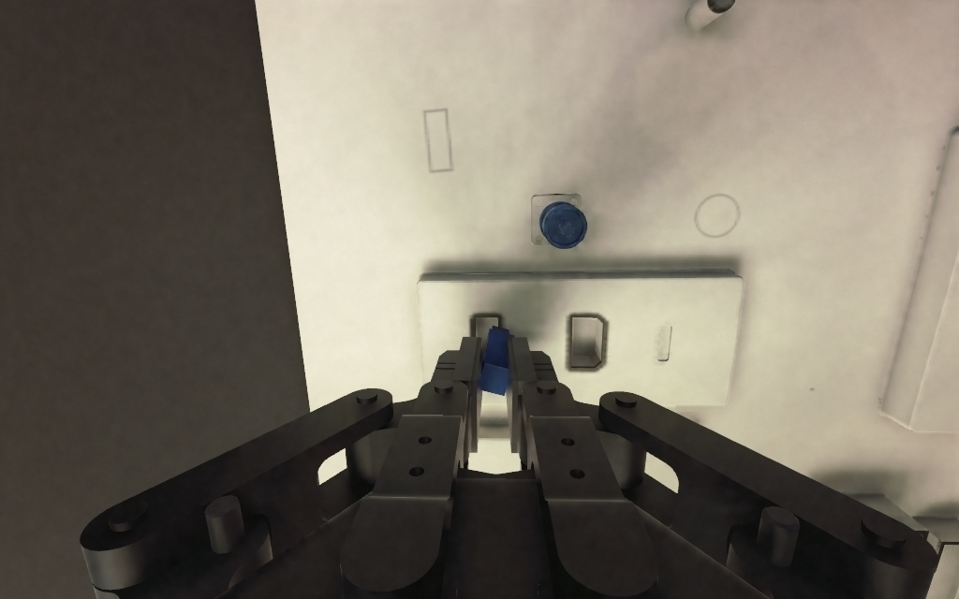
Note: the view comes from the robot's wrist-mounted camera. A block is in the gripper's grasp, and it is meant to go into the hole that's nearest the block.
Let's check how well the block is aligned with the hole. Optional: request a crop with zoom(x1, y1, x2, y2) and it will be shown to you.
zoom(440, 290, 560, 410)
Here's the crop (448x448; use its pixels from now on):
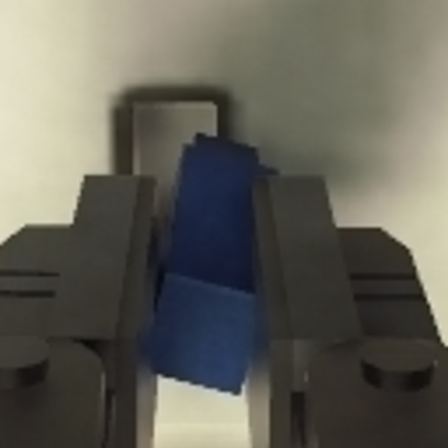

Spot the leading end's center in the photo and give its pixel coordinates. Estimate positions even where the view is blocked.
(205, 220)

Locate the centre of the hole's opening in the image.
(176, 198)

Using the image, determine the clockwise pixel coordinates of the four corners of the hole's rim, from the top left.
(132, 105), (219, 105), (219, 289), (135, 288)

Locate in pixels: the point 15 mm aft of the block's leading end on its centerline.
(205, 281)

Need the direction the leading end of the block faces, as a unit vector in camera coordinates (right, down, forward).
[0.03, -0.26, 0.96]

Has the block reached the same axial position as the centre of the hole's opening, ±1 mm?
yes

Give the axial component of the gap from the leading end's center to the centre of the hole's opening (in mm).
1

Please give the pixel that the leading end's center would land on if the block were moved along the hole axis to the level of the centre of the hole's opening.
(205, 218)

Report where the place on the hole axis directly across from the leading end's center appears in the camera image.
(176, 201)

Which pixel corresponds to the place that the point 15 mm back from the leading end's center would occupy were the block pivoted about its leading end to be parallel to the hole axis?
(204, 282)

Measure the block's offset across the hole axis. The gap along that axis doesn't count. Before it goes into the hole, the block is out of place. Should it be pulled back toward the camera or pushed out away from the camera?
Pulled back

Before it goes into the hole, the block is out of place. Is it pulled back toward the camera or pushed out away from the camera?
Pushed out

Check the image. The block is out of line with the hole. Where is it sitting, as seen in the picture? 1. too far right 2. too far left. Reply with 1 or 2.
1

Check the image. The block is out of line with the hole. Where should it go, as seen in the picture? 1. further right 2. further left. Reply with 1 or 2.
2

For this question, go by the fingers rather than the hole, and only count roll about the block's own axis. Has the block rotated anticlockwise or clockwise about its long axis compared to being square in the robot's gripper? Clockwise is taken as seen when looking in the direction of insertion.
clockwise

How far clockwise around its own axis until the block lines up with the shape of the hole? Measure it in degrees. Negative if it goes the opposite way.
-14

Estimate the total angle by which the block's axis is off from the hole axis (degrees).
1
